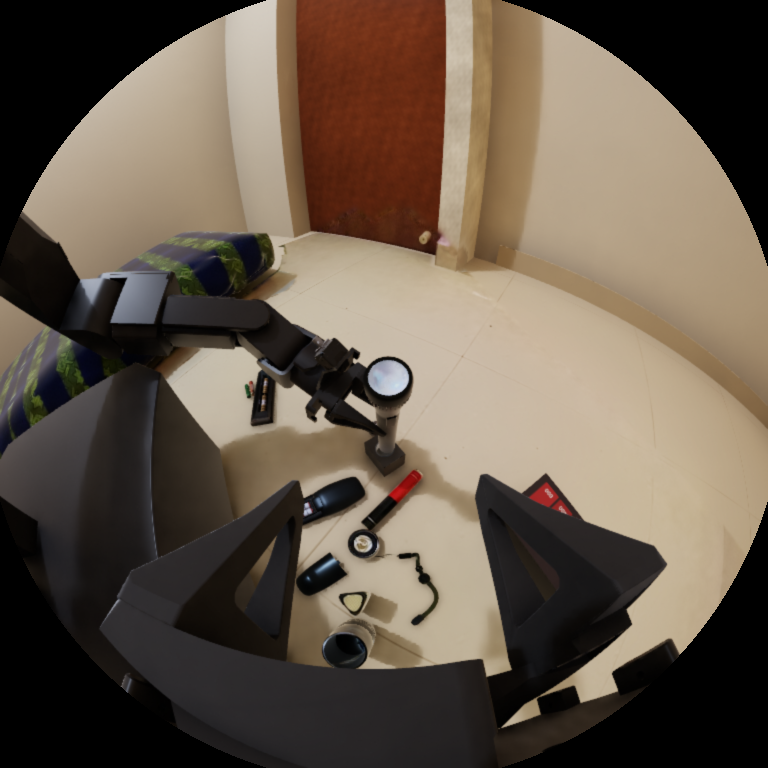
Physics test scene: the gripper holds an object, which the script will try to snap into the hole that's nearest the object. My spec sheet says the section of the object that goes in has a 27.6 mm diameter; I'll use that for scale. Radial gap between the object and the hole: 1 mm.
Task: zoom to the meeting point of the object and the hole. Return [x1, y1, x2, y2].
[340, 380, 440, 480]
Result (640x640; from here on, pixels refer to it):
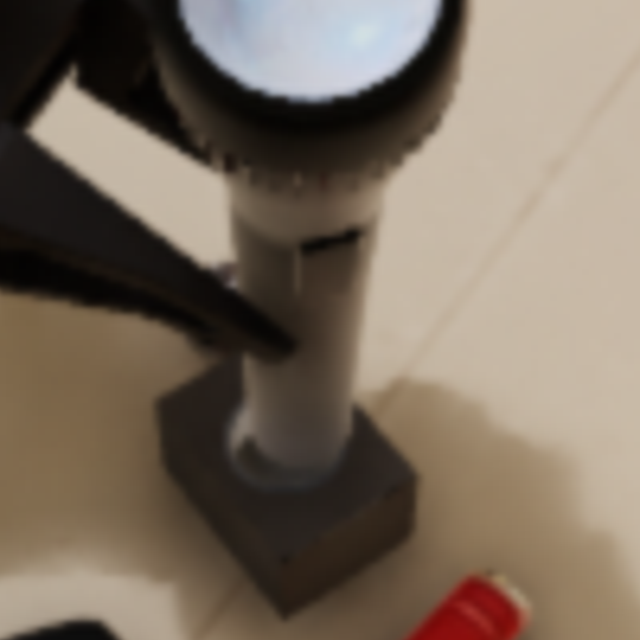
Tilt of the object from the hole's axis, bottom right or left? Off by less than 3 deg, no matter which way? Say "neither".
neither
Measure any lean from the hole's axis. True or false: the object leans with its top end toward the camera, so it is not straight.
True
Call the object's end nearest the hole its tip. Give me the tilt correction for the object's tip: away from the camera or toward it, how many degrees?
Toward the camera, 15°
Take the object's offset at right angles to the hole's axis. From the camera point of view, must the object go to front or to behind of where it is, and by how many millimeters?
To front, 3.9 mm
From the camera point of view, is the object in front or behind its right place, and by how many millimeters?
Behind, 3.9 mm
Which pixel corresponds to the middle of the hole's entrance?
[285, 439]
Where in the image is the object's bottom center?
[299, 419]
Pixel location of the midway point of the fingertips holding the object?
[327, 295]
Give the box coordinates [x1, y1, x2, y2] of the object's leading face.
[249, 371, 350, 468]
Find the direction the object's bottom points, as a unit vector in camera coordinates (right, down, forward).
[0.00, 0.46, 0.89]
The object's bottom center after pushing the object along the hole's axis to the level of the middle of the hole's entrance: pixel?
[299, 426]
